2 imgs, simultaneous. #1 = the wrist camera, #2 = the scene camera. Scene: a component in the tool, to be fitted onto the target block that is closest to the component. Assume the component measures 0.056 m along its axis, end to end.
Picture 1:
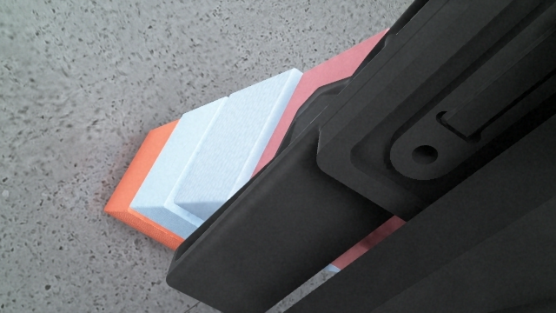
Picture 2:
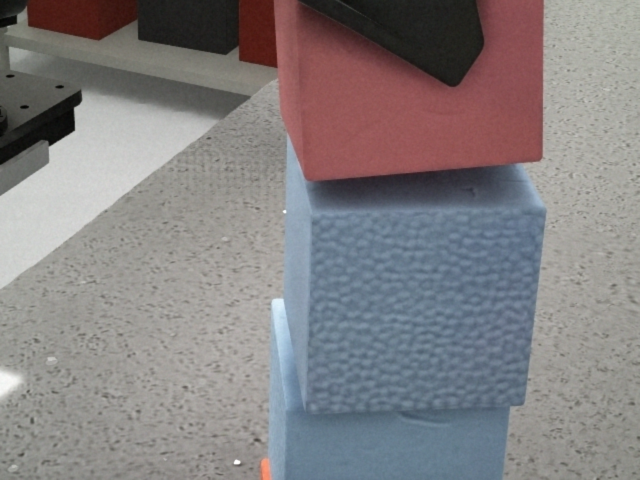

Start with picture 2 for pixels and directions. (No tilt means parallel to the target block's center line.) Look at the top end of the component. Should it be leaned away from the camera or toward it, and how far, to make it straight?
Toward the camera, 6 degrees

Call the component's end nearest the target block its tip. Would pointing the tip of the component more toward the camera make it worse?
Yes

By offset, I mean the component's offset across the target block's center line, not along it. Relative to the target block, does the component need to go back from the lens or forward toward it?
Back from the lens, 1 mm.

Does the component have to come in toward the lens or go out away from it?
out

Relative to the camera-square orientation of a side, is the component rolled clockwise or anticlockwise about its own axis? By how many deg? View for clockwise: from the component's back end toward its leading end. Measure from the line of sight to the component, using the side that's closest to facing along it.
Anticlockwise, 10 deg

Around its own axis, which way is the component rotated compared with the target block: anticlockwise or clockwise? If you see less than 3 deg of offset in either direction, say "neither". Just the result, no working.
neither

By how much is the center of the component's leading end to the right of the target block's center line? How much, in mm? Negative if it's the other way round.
-2
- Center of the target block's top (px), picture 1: (323, 171)
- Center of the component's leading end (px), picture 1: (332, 177)
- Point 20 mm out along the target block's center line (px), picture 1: (356, 168)
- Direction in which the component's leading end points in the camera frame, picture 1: [-0.37, 0.08, 0.93]
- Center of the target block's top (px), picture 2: (410, 158)
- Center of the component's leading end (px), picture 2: (404, 137)
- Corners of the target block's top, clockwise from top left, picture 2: (286, 115), (496, 111), (549, 207), (310, 213)
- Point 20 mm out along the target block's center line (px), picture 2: (414, 82)
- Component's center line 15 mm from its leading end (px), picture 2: (402, 78)
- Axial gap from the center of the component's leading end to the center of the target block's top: 6 mm
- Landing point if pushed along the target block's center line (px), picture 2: (402, 160)
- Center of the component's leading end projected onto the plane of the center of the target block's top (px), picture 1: (323, 178)

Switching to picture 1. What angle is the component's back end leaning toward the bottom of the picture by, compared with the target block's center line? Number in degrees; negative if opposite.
-1
